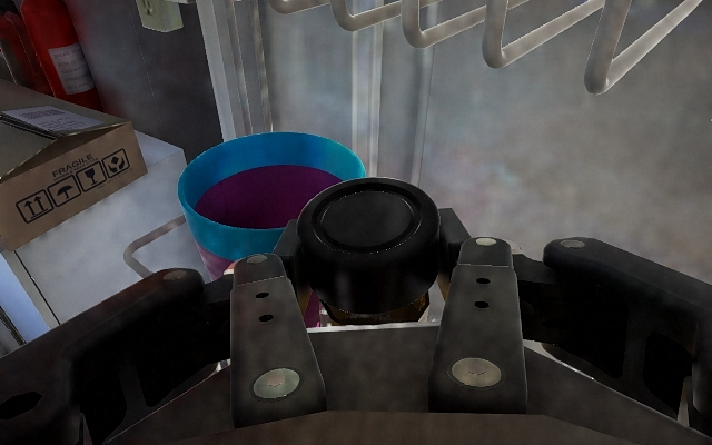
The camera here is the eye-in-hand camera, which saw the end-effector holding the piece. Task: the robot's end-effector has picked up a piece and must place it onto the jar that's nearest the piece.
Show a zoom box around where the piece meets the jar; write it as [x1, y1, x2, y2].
[240, 150, 480, 390]
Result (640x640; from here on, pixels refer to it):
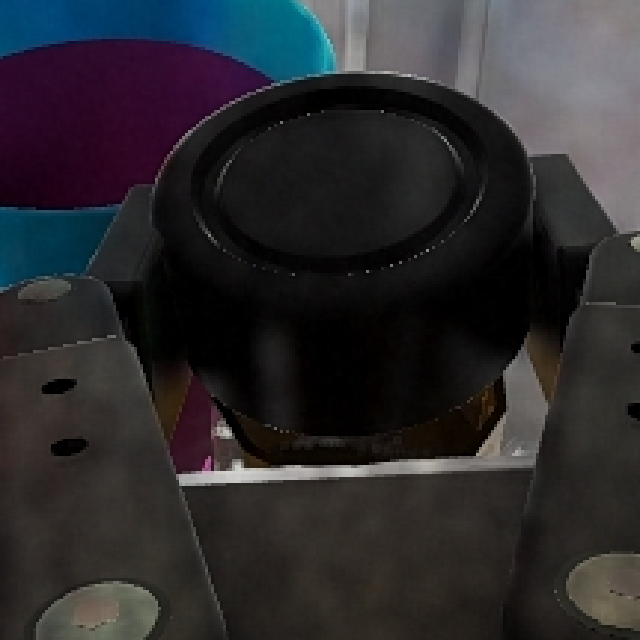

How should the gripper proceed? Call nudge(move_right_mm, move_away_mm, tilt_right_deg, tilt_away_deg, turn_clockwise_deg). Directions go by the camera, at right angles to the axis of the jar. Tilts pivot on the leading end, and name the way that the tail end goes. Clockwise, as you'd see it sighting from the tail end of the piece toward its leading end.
nudge(1.0, -1.9, 7, 2, 0)
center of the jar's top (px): (357, 372)
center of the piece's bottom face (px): (353, 298)
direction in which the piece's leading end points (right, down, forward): [0.11, 0.77, 0.63]
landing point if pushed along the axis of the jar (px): (349, 361)
